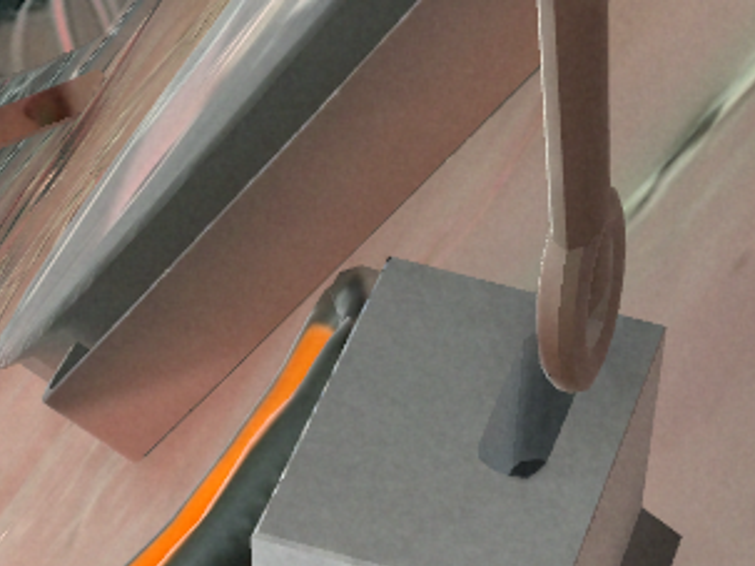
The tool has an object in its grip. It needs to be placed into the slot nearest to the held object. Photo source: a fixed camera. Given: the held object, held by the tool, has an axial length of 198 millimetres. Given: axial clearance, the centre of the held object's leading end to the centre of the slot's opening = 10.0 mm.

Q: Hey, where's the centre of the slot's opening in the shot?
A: [534, 401]

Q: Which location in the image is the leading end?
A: [585, 372]

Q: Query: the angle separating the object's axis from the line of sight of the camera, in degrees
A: 48 degrees

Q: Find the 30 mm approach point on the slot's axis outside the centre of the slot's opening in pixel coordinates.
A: [549, 245]

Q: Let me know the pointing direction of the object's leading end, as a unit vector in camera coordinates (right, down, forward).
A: [0.04, 0.72, 0.70]

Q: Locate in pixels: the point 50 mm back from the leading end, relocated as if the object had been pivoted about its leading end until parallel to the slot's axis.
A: [616, 91]

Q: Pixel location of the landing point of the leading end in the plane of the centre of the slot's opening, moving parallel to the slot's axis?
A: [579, 422]

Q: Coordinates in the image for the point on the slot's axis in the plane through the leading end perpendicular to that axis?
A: [539, 351]

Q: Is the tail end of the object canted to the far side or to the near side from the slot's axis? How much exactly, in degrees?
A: Far side, 3 degrees

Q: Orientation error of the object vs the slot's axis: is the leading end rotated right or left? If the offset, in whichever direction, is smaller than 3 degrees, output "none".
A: Right

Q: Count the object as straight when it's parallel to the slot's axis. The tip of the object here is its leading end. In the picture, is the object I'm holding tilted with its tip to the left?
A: No

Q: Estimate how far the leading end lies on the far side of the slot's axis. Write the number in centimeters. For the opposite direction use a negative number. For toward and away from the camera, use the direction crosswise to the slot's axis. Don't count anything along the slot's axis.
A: -0.3
